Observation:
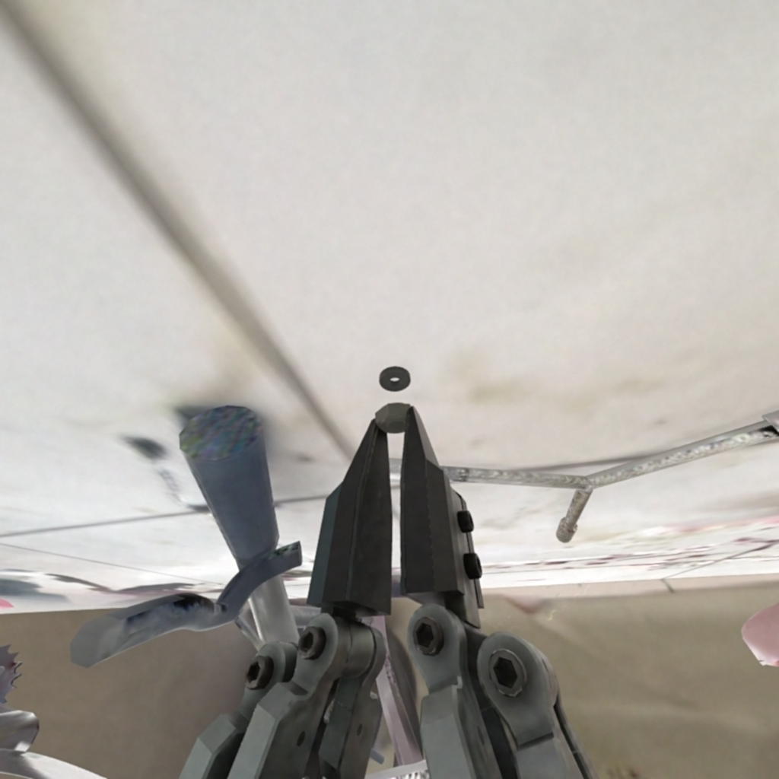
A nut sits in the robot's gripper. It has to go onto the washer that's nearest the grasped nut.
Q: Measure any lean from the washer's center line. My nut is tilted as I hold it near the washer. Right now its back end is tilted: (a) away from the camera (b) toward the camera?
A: a
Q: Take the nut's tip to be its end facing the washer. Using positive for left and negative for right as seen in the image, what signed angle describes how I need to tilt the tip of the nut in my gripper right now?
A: -3.3°
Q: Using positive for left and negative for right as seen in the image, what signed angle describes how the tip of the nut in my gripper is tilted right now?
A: 3.3°
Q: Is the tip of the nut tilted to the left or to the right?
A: The tip is tilted to the left.
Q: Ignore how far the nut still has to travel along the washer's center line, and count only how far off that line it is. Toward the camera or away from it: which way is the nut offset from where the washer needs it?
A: Away
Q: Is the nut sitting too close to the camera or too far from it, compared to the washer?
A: Too far
